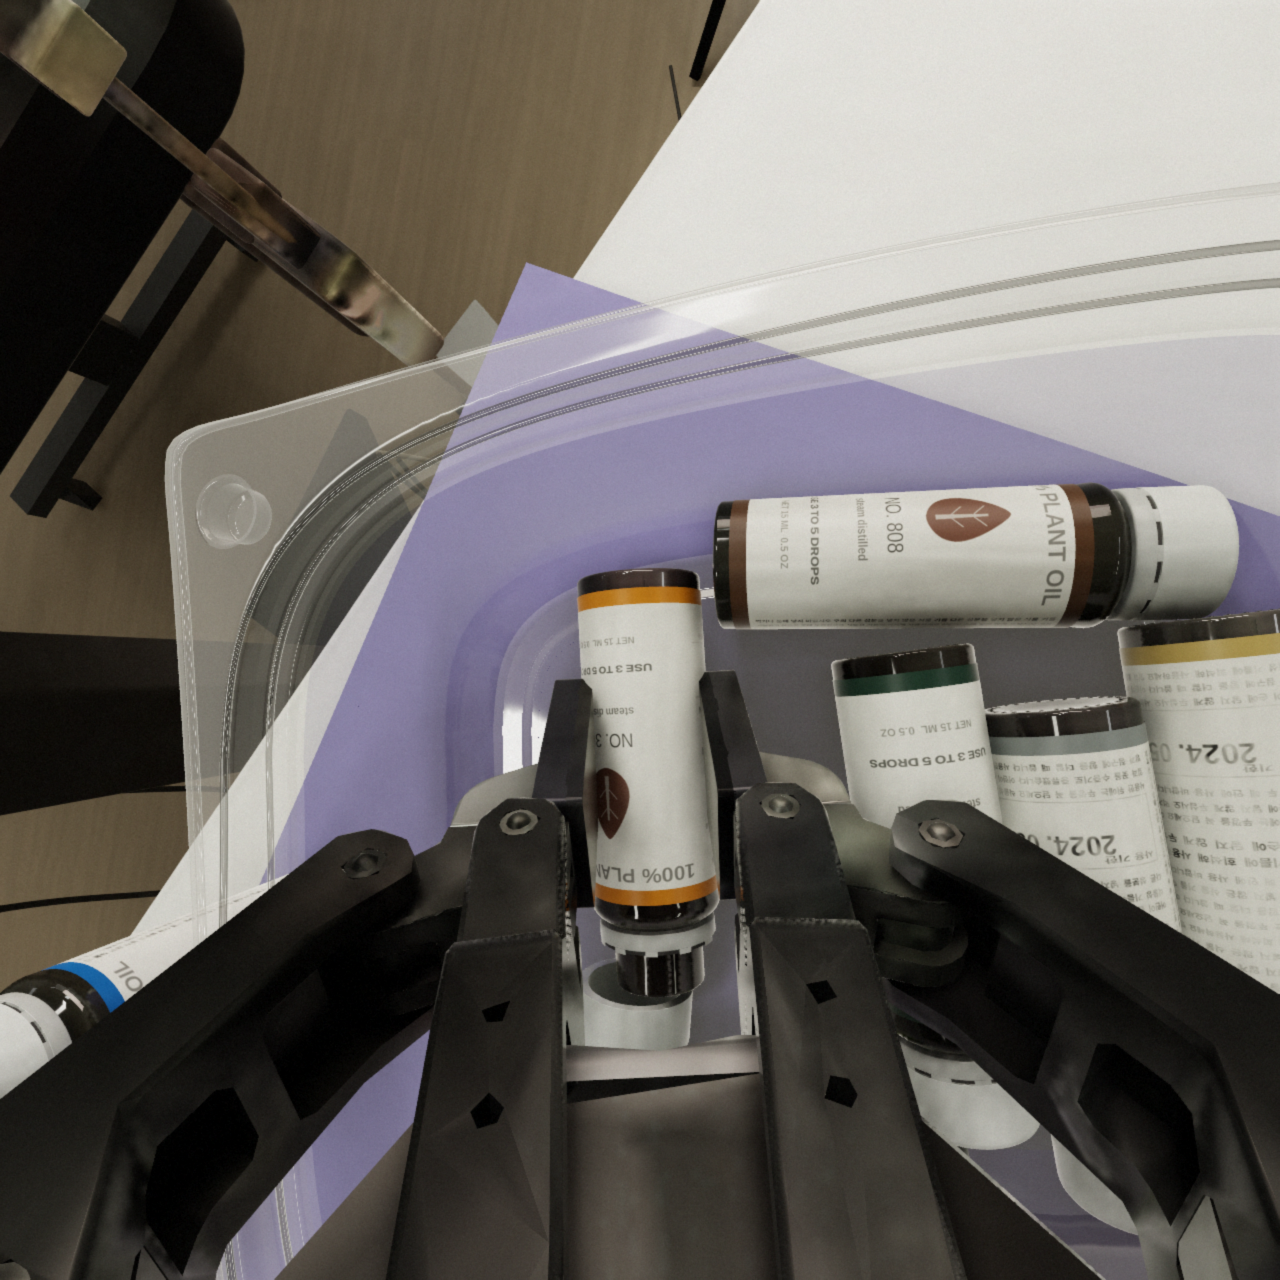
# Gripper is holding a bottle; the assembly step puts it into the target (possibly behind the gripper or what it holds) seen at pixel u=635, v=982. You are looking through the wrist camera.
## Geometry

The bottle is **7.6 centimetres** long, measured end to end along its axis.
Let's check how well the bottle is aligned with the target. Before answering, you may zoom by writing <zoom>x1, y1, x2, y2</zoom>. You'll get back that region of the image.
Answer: <zoom>440, 590, 940, 1090</zoom>
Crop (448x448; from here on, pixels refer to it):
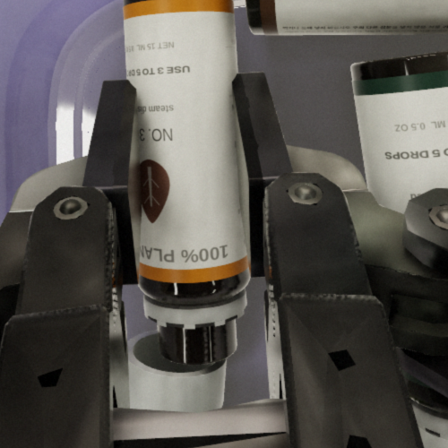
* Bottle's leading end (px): [197, 348]
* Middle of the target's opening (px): [175, 351]
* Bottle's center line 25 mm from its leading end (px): [191, 226]
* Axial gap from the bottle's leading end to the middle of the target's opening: 1.3 mm
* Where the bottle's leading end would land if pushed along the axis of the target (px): [197, 354]
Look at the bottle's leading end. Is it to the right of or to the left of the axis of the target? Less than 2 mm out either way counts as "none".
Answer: Right
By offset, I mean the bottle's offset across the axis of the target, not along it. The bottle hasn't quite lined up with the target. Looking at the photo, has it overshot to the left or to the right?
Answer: It has overshot to the right.
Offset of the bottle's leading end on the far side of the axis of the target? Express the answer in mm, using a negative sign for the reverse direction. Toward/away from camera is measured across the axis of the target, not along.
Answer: -0.5
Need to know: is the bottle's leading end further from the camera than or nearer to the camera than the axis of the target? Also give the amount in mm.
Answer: 0.5 mm nearer
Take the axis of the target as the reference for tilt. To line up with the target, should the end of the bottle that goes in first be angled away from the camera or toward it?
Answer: away
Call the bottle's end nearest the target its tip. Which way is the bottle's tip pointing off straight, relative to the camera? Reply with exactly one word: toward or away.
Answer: toward
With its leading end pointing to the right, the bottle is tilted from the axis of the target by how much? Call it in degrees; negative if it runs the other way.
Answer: 7
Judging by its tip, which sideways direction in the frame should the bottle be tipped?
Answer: Left
